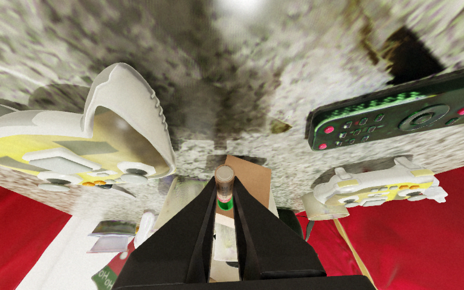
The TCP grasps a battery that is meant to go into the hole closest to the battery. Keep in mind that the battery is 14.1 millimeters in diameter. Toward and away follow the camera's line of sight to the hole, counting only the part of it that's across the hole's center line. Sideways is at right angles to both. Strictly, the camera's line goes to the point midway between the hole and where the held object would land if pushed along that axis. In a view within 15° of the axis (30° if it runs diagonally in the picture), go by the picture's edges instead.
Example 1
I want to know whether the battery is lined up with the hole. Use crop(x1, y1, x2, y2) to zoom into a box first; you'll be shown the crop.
crop(170, 140, 270, 240)
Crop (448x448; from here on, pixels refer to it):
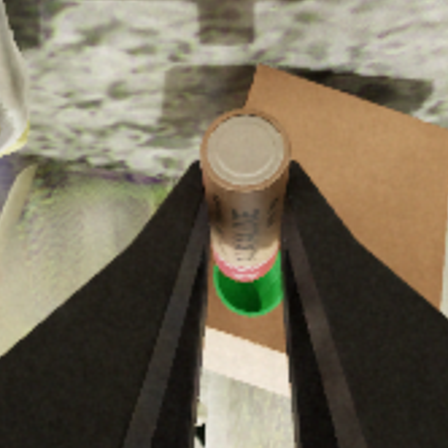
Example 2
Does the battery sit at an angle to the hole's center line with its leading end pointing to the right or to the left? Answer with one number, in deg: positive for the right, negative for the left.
8
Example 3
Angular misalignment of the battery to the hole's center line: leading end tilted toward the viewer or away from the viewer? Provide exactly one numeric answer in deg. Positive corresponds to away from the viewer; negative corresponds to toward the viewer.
5
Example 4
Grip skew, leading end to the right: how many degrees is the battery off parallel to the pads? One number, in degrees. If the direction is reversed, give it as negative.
0
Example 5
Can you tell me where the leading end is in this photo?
[245, 249]
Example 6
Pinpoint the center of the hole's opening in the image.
[251, 275]
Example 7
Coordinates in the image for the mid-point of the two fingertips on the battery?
[245, 185]
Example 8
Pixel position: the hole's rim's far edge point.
[268, 245]
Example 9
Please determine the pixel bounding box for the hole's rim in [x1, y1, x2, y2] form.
[217, 240, 284, 312]
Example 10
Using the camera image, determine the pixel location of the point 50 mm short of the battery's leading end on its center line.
[245, 148]
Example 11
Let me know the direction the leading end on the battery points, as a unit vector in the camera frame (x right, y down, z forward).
[-0.04, 0.61, 0.79]
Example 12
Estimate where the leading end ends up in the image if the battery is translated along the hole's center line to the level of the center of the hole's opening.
[238, 263]
